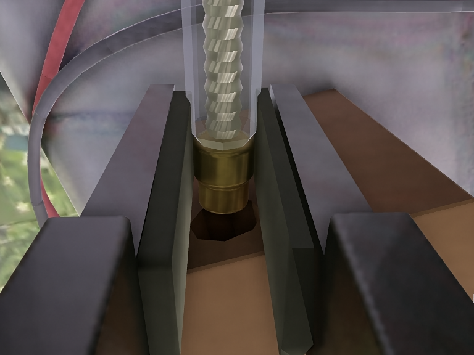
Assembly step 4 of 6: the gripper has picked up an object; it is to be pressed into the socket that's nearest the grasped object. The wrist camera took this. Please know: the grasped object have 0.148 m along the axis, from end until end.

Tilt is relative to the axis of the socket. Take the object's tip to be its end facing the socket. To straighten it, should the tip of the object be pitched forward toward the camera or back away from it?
The tip should be pitched forward toward the camera.

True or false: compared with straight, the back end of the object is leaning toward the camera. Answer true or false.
true

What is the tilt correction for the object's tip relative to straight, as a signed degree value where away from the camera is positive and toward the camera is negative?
-5°

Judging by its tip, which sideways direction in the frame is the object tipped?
Left

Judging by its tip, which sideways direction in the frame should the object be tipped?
Right

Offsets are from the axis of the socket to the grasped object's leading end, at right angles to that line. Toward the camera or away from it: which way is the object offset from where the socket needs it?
Away

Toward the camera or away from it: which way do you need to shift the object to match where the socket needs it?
Toward

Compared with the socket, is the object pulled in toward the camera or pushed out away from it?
Pushed out
